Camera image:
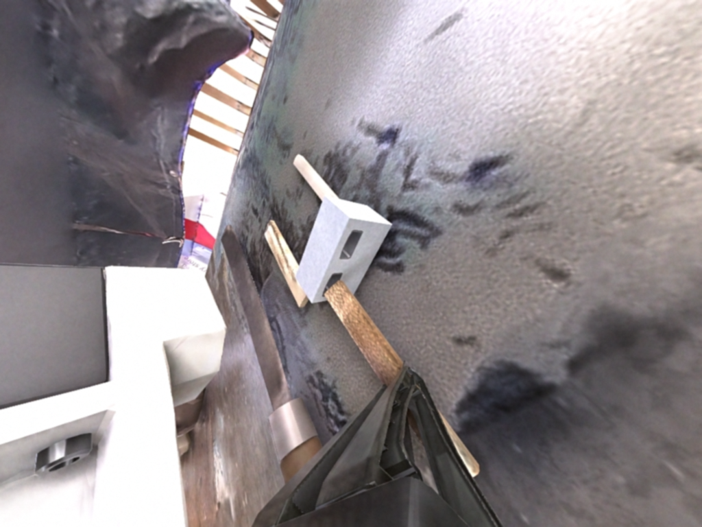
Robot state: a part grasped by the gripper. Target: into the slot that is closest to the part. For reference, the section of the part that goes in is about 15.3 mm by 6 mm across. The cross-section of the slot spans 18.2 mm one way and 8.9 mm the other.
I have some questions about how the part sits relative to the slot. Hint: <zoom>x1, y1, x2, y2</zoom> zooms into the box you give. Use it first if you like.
<zoom>290, 260, 410, 380</zoom>
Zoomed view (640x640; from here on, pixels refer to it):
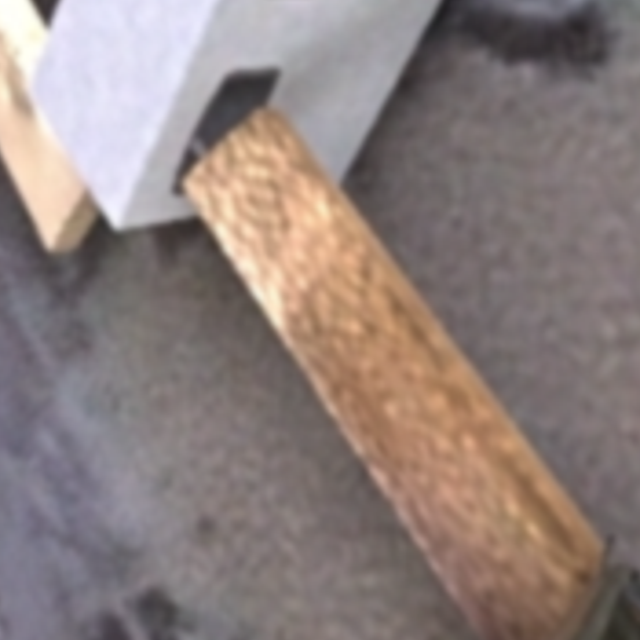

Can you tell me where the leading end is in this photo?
[229, 145]

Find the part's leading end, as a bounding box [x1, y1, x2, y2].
[181, 105, 279, 184]

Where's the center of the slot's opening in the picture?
[223, 133]

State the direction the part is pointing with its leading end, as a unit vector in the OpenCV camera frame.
[-0.57, -0.73, 0.37]

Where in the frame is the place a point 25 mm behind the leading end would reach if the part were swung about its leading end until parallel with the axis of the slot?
[343, 295]

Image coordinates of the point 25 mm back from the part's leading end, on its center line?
[346, 312]

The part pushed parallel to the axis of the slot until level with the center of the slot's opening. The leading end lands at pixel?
[221, 135]

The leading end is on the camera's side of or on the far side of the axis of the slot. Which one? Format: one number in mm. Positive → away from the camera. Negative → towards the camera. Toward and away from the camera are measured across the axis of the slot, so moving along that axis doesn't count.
+0.1

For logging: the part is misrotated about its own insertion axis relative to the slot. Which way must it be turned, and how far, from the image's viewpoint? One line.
counterclockwise 19 degrees

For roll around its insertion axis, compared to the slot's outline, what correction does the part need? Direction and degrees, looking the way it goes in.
Counterclockwise 19°

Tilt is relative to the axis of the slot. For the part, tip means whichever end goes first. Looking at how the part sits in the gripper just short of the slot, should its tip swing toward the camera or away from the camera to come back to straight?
Its tip should swing 14° away from the camera.

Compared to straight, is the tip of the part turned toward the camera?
Yes

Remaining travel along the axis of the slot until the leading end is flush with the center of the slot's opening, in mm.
2.0 mm

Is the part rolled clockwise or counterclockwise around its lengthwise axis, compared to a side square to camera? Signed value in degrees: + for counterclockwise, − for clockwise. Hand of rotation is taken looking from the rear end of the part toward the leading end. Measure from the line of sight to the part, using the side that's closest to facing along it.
+25
